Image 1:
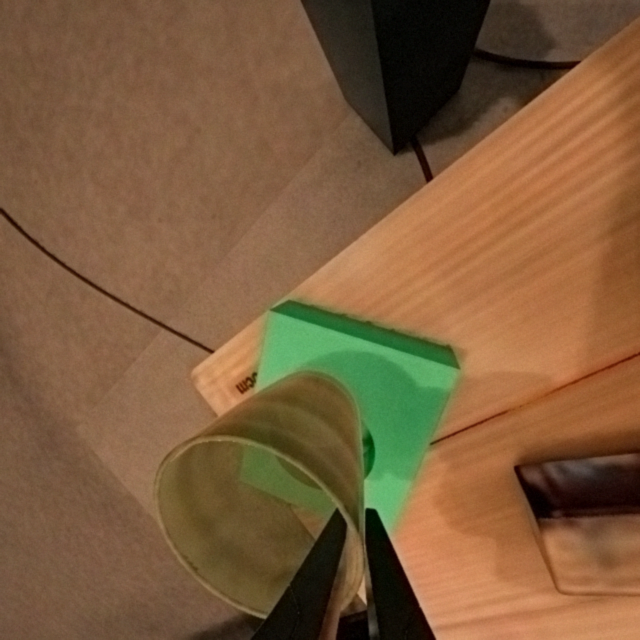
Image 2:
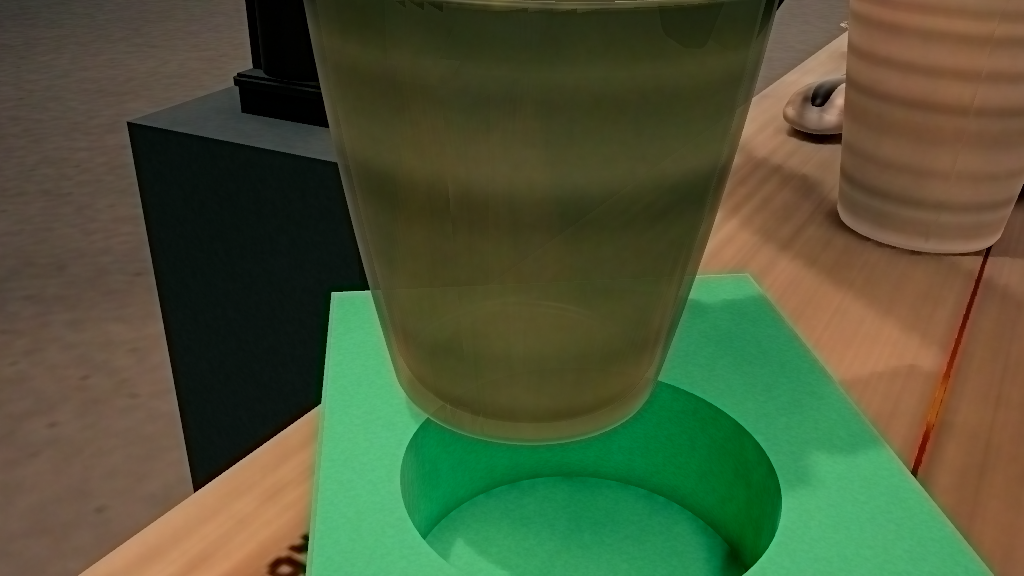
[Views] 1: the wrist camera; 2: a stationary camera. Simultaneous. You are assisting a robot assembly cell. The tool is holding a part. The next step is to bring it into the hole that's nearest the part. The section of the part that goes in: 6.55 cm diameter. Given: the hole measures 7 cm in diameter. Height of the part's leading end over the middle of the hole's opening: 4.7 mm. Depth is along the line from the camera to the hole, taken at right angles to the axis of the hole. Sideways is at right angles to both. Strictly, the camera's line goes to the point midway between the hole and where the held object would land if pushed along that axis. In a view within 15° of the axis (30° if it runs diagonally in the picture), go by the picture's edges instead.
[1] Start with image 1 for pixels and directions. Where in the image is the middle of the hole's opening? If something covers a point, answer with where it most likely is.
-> (319, 445)

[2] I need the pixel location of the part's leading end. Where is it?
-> (315, 409)

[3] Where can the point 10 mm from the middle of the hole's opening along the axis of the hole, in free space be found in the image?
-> (315, 455)

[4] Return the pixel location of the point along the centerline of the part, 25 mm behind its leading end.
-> (301, 435)

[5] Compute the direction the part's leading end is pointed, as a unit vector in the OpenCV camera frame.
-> [0.27, -0.26, 0.93]

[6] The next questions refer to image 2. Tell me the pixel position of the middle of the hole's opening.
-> (588, 468)

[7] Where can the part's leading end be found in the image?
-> (525, 370)

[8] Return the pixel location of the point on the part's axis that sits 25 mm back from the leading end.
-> (529, 263)

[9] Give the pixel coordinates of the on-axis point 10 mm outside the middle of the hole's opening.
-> (591, 424)

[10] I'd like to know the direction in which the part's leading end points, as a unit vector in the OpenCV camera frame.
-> [-0.02, 0.89, 0.46]

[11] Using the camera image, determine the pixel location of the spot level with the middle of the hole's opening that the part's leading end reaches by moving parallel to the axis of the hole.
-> (525, 389)

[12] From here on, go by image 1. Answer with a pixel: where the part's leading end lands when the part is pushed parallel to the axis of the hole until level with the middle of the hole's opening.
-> (317, 405)

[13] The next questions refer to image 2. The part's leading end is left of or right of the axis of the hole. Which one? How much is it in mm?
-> 13 mm left

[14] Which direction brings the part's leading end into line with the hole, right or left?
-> right

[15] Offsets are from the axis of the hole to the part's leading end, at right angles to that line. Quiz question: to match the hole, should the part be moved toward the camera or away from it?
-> Toward it

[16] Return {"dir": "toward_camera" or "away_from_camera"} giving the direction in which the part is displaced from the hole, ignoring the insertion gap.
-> {"dir": "away_from_camera"}

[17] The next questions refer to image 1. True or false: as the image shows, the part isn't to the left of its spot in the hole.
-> False
